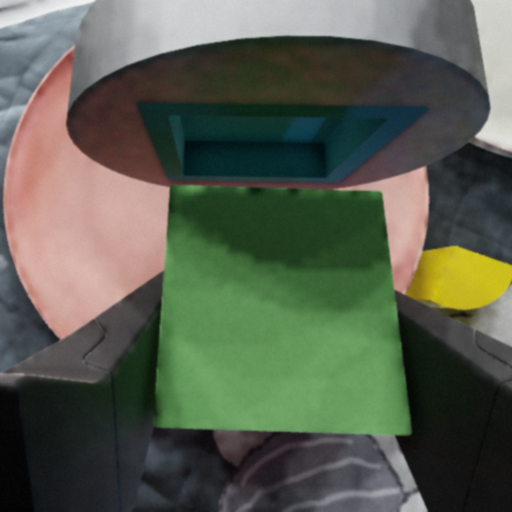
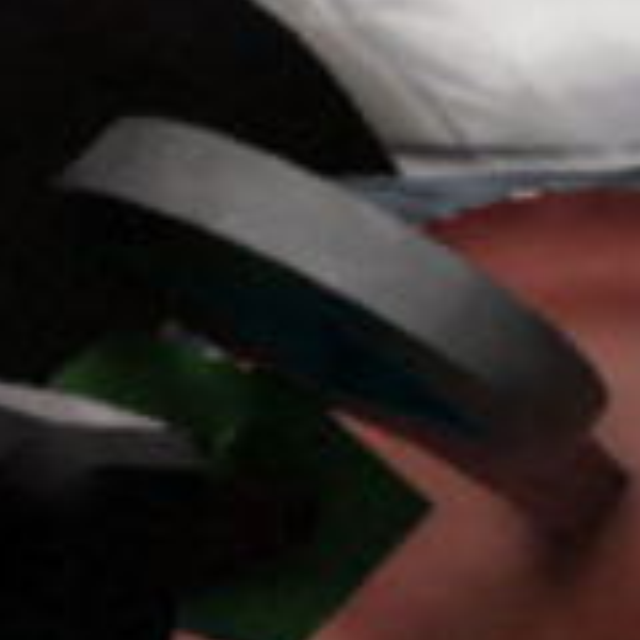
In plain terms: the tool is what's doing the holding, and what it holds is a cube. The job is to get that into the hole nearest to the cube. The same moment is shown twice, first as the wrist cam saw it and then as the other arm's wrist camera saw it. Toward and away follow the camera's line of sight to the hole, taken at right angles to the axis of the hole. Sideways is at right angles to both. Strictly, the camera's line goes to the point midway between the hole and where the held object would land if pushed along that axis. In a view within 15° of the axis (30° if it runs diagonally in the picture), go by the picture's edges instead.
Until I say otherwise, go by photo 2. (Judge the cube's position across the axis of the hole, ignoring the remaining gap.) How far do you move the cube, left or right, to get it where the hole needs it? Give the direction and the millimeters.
3 mm left
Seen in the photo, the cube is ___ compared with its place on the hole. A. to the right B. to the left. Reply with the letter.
A
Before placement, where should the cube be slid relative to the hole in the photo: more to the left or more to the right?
It should be slid more to the left.
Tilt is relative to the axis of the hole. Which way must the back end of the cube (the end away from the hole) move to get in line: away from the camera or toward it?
Away from the camera
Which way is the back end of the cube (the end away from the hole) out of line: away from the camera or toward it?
Toward it
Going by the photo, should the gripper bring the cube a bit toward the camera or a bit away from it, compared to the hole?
A bit toward the camera, 3 mm.
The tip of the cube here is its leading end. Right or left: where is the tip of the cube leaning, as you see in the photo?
right
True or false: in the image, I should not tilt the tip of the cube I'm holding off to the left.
False
